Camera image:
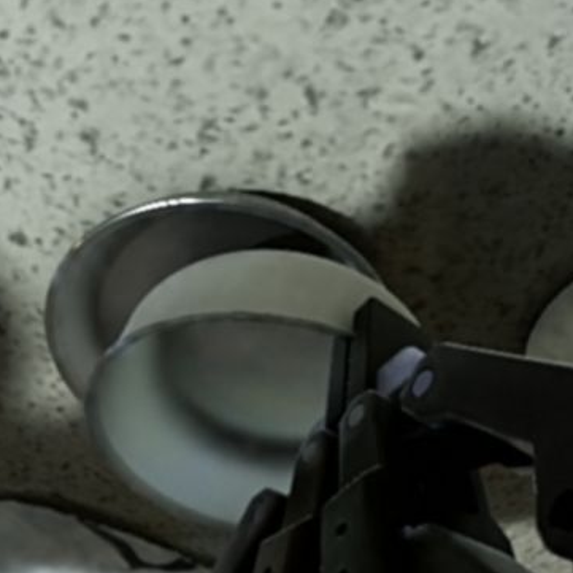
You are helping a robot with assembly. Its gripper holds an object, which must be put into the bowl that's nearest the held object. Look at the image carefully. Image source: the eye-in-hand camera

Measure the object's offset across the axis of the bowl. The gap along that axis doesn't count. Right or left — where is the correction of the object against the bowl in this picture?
Left

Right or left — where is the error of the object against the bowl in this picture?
Right

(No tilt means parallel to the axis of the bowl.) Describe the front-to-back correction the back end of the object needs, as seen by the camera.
Leaning toward the camera

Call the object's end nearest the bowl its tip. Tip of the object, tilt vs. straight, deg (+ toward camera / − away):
2°

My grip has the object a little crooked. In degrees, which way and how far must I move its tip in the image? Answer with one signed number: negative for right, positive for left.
7°

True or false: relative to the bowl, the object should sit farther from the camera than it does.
True

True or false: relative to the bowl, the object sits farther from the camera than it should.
False
